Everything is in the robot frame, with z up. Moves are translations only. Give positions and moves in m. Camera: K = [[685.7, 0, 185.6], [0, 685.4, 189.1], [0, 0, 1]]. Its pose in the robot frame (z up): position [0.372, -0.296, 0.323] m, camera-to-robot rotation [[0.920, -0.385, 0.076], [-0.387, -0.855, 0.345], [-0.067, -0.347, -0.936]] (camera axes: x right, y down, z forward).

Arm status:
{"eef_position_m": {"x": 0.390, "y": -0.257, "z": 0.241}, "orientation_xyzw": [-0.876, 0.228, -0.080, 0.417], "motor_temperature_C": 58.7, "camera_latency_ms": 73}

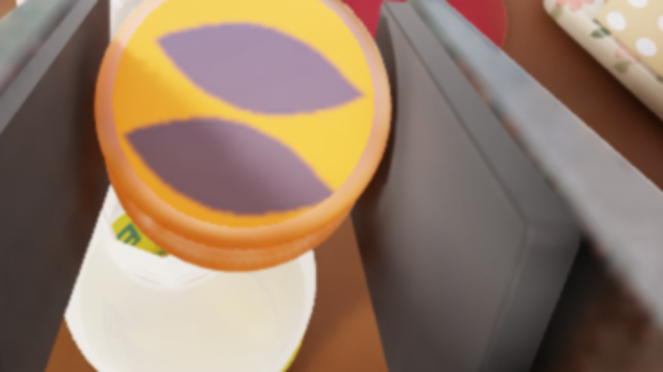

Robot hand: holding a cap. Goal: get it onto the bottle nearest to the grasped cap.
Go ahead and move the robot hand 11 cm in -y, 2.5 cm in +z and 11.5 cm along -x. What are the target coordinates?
{"x": 0.275, "y": -0.367, "z": 0.266}
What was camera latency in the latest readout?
73 ms
